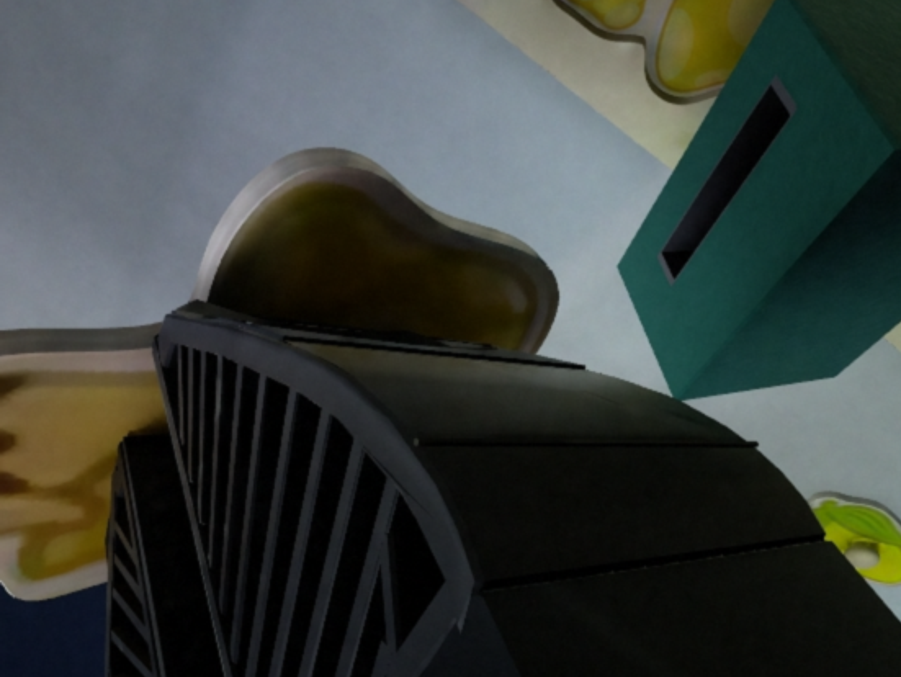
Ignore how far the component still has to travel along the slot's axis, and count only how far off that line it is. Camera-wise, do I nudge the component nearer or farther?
farther
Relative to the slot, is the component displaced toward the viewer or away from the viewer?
Toward the viewer
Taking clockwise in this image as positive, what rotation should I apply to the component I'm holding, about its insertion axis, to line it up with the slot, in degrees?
+12.4°
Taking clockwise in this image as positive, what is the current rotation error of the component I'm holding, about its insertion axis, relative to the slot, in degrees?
-12.4°
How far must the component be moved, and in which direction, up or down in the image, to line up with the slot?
12 mm up
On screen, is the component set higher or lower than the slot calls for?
lower
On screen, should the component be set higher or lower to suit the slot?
higher
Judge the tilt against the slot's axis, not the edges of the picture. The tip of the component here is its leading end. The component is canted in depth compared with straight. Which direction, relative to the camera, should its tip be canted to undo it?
Toward the camera
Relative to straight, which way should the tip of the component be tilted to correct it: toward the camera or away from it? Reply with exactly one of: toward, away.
toward
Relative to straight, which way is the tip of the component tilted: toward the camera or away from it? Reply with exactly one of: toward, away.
away
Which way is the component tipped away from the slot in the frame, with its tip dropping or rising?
rising
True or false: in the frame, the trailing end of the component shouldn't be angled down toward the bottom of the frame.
True
